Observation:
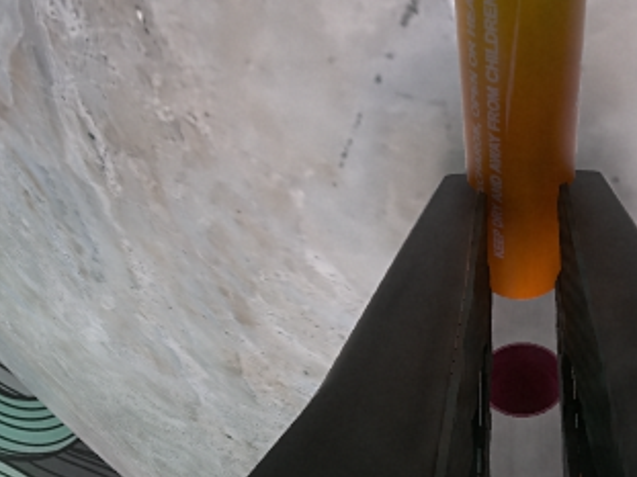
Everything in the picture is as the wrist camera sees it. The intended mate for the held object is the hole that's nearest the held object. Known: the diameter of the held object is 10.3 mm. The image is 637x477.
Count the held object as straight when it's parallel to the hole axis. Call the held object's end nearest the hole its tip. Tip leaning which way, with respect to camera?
Away from the camera.

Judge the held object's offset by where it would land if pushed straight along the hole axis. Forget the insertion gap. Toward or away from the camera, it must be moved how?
Away from the camera

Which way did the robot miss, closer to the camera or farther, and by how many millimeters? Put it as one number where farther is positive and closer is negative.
-2 mm

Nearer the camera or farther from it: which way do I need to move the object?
Farther from it.
